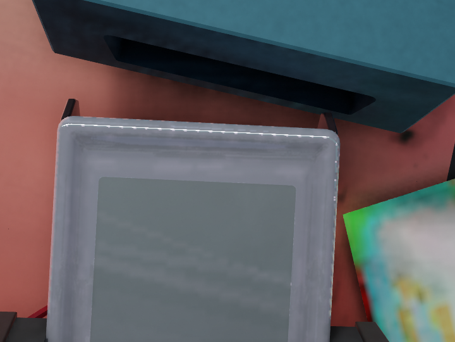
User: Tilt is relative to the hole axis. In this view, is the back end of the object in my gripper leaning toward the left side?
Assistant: No
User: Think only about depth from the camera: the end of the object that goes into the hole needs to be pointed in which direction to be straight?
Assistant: Away from the camera
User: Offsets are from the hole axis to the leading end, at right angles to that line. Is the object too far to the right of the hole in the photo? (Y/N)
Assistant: N
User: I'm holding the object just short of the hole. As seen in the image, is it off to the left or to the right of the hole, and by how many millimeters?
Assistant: To the left, 6 mm
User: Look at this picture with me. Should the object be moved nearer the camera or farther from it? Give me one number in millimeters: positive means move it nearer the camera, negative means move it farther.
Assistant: -2 mm
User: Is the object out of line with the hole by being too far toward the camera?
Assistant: Yes
